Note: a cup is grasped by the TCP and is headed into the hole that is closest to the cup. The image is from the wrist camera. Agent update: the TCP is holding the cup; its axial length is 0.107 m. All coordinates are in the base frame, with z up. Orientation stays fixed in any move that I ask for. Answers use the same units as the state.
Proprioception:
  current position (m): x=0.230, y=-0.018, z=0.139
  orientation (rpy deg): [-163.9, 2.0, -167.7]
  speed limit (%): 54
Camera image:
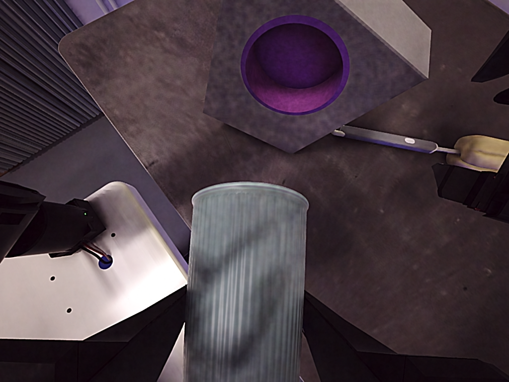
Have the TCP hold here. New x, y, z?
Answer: x=0.230, y=-0.018, z=0.139
